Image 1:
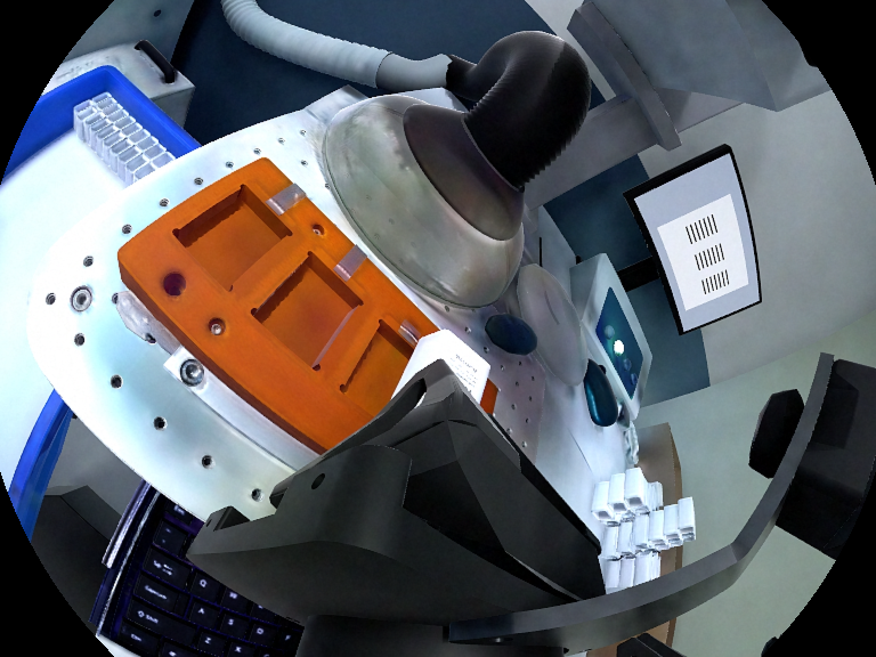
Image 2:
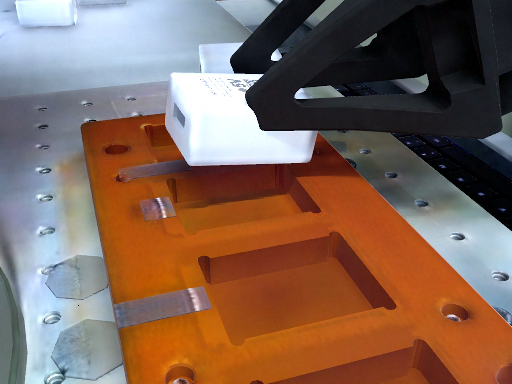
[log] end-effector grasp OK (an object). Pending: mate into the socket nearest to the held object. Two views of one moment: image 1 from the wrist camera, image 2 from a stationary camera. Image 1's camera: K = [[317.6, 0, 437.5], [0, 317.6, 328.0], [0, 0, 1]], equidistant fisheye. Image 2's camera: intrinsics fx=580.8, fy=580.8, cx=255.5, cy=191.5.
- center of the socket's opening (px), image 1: (389, 374)
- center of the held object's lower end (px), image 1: (425, 394)
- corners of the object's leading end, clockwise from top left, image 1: (418, 338), (462, 372), (432, 451), (379, 420)
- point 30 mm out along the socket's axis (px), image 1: (431, 358)
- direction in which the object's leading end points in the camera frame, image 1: [-0.62, 0.23, 0.75]
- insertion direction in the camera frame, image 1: [-0.70, 0.33, 0.63]
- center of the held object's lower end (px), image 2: (235, 145)
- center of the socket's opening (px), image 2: (240, 195)
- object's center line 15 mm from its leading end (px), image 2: (241, 108)
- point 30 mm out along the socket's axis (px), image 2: (240, 117)
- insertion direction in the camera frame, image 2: [-0.01, 0.86, 0.51]
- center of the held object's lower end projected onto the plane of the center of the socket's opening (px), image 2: (235, 172)
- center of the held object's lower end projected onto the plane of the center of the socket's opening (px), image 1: (410, 398)

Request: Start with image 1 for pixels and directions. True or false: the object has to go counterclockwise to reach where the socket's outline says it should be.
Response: False.

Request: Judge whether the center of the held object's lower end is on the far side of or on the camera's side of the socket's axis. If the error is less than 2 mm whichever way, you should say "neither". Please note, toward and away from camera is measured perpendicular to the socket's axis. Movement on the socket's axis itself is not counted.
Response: far side

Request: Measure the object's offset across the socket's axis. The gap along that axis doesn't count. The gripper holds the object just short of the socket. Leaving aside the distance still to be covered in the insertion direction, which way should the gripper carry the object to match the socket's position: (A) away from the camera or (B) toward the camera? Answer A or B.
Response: B

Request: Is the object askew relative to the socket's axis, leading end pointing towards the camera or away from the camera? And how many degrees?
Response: 9° away

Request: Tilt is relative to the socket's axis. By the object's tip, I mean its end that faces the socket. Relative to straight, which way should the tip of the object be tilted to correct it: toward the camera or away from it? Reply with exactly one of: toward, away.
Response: toward

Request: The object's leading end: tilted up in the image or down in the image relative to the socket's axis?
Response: up
